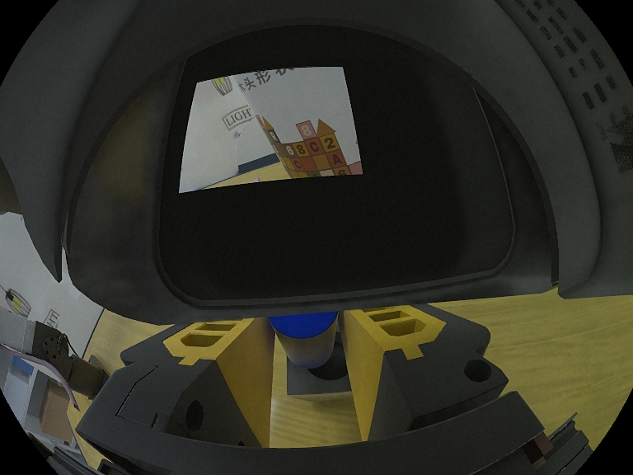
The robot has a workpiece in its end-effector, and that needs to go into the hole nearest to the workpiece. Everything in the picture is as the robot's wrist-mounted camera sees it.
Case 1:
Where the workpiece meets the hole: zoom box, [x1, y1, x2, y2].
[230, 240, 400, 410]
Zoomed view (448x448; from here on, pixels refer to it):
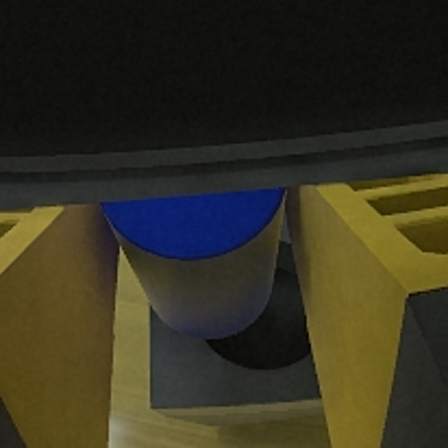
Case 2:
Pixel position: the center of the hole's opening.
[264, 302]
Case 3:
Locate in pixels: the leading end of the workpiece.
[209, 279]
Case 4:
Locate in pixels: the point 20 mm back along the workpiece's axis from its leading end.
[204, 251]
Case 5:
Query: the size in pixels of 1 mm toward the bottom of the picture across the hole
4.2
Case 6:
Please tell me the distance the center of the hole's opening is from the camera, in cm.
14.8 cm
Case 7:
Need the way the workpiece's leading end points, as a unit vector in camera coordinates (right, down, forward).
[0.02, 0.67, 0.74]
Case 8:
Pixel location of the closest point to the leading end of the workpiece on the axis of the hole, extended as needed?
[264, 300]
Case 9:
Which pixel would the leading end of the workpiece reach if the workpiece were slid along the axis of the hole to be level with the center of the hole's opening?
[209, 281]
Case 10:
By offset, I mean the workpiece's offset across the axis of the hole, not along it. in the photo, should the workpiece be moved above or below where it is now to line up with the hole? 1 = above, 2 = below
2
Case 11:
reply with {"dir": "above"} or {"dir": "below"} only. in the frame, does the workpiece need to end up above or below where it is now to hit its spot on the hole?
{"dir": "below"}
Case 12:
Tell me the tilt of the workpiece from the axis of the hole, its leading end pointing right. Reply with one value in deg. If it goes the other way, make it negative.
-0.2
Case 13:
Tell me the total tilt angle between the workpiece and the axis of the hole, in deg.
0.4
